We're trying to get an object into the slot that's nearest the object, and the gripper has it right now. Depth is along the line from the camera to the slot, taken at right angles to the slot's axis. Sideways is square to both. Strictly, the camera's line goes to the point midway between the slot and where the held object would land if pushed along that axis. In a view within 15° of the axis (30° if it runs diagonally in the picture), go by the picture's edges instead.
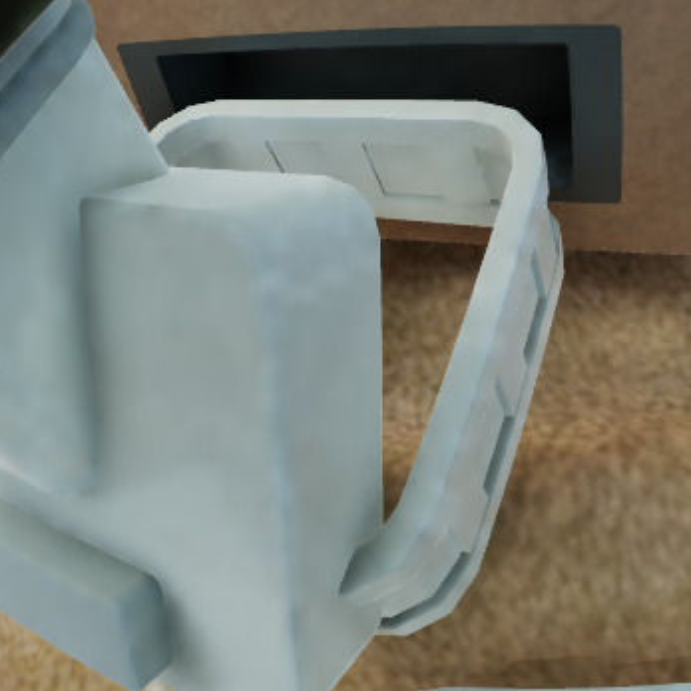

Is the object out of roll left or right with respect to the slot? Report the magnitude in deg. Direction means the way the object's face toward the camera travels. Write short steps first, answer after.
Across its leading end, its midline runs from (226, 147) to (526, 159)
Matched to the slot, that would run from (222, 140) to (528, 168)
So it's rolled about 4° left
So: Left, 4 degrees

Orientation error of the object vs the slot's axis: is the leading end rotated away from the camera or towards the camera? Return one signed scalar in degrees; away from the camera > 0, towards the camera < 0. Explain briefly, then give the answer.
If it were straight, the object would be seen about 41° from end-on
It's seen about 53° from end-on
Its rear end leans 53 - 41 = 12° away from the camera, so its leading end points towards the camera
So: -12

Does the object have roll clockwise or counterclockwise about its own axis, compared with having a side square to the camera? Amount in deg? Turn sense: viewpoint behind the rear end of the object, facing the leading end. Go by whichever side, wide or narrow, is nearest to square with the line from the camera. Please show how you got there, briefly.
Across its leading end, its midline runs from (226, 147) to (526, 159)
Square to the camera, that would run from (210, 80) to (511, 225)
So it's rolled about 35° counterclockwise
So: Counterclockwise, 35 degrees

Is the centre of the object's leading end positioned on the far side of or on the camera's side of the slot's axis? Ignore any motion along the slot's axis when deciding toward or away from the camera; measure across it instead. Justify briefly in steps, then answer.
Leading end at (361, 152), slot at (355, 117)
Gap along the axis ≈ 5.2 mm
Pushed straight in, it lands at (369, 136)
Its miss has a component of 9.8 px away from the camera
Scale that way ≈ 4.22 px/mm
Offset = 9.8 / 4.22 = 2.3 mm
So: Far side

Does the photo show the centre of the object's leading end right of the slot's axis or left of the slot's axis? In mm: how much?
Right, 4.0 mm

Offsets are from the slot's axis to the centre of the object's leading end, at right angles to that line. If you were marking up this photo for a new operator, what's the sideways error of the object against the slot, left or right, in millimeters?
Right, 4.0 mm
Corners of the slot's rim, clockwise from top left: (154, 55), (567, 43), (573, 188), (198, 174)
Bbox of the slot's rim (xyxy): [154, 43, 573, 188]
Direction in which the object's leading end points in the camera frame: [0.36, -0.74, 0.57]
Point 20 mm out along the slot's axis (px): (318, 183)
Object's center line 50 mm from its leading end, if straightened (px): (250, 367)
